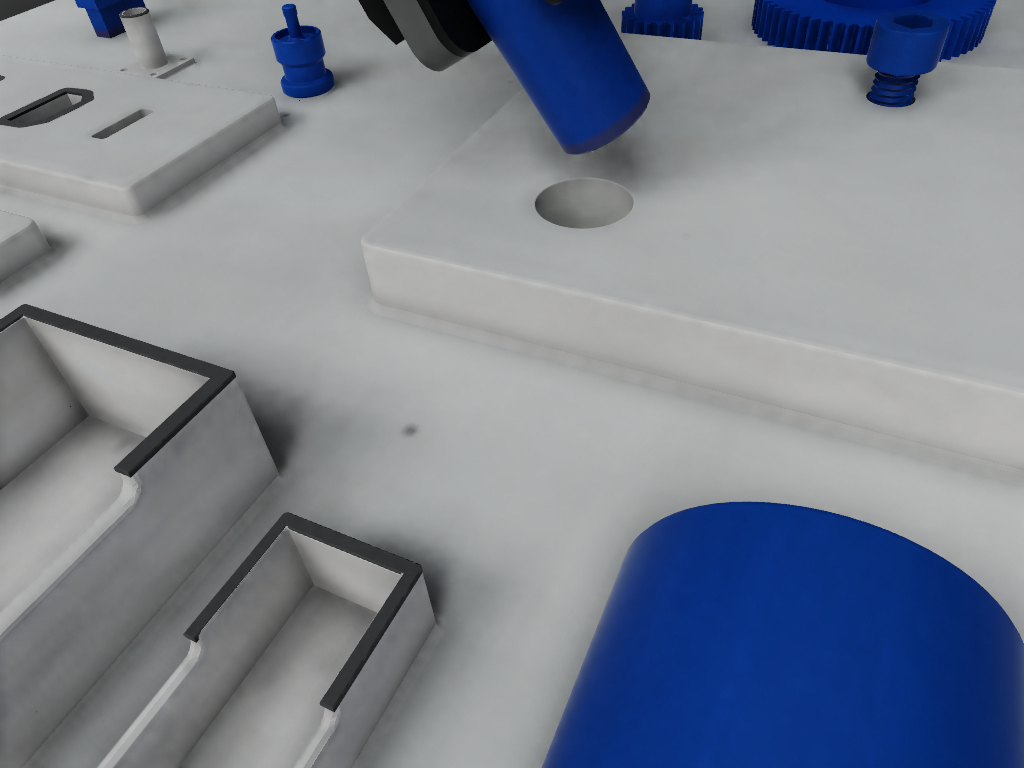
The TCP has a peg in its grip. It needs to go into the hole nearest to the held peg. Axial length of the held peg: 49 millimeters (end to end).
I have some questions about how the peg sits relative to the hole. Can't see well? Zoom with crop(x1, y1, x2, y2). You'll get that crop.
crop(400, 0, 780, 380)
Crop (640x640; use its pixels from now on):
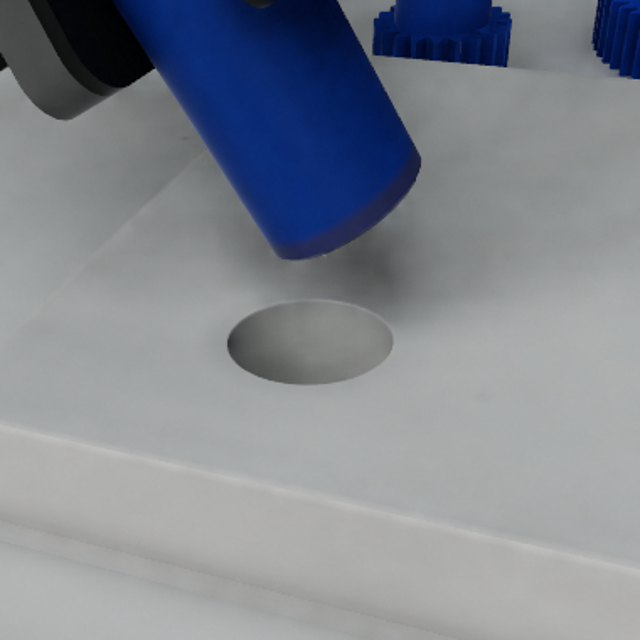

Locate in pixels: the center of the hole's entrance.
[310, 339]

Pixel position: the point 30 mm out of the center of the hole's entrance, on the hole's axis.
[310, 28]

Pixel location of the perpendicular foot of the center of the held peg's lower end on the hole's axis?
[310, 217]

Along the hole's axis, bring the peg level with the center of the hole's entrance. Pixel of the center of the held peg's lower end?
[344, 329]

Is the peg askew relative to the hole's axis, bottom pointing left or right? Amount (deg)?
right, 30°

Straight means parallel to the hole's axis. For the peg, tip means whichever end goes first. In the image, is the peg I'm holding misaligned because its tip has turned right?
Yes

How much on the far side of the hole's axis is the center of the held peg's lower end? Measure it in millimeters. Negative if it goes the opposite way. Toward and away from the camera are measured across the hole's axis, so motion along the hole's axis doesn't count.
2.0

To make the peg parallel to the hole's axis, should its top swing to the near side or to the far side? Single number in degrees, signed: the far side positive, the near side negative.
0
